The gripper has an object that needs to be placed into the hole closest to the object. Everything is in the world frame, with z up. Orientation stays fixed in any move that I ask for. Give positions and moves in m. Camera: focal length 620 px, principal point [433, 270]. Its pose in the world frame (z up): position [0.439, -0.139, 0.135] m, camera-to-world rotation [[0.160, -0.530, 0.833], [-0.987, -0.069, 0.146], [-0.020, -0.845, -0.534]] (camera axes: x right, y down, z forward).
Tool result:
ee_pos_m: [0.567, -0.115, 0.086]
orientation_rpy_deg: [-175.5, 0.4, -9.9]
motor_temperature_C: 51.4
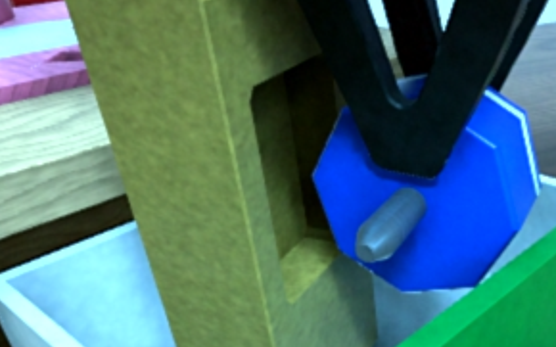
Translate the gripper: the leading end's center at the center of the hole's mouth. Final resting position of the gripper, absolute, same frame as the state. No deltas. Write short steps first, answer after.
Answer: Now at [0.567, -0.115, 0.086]
Move by [-0.010, 0.005, 0.008]
x: 0.567 - 0.010 = 0.557
y: -0.115 + 0.005 = -0.110
z: 0.086 + 0.008 = 0.094
Answer: [0.557, -0.110, 0.094]
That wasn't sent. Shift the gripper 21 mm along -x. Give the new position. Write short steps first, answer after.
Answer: Now at [0.567, -0.115, 0.086]
Move by [-0.021, 0.000, 0.000]
x: 0.567 - 0.021 = 0.546
y: -0.115 + 0.000 = -0.115
z: 0.086 + 0.000 = 0.086
Answer: [0.546, -0.115, 0.086]
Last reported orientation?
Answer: [-175.5, 0.4, -9.9]
